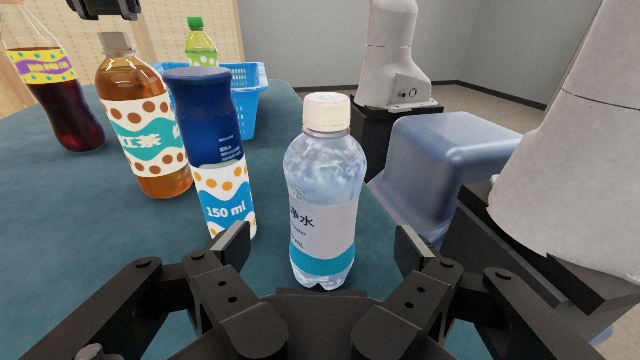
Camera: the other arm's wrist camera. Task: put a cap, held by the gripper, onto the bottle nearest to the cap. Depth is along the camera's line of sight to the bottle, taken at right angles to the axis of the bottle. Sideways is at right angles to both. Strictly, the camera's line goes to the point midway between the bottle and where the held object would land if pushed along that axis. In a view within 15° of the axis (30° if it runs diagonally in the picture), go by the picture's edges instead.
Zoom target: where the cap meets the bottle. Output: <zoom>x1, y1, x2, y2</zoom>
<zoom>40, 0, 140, 100</zoom>
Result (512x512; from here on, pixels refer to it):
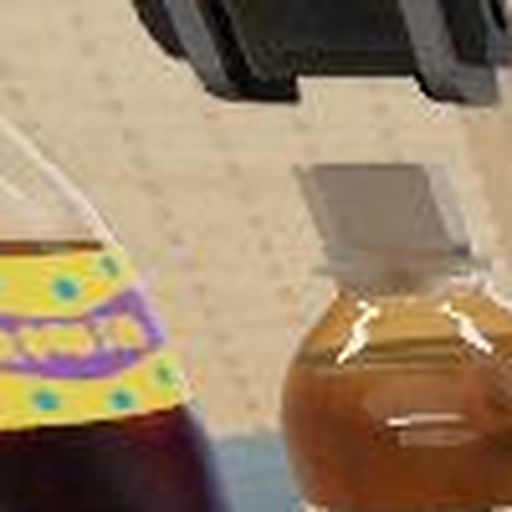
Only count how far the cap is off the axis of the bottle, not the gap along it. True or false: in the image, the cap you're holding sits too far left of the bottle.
False
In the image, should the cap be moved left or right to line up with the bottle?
Left
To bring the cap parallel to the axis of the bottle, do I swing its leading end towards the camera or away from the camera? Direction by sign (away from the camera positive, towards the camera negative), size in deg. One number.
-1
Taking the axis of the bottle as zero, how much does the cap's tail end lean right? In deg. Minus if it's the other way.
-2
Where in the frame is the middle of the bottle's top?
(368,164)
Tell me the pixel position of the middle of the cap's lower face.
(352,76)
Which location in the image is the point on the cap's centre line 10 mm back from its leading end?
(326,12)
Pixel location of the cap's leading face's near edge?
(353,78)
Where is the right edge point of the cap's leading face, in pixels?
(444,75)
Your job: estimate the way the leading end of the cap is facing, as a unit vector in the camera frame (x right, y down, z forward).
[-0.01, 0.82, 0.57]
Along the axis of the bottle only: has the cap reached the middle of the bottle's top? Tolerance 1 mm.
no
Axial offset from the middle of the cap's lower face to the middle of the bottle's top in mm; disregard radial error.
15 mm
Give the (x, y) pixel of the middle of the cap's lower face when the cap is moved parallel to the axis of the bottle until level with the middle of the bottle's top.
(384,164)
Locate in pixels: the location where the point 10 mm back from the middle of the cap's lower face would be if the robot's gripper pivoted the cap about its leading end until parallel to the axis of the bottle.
(328,12)
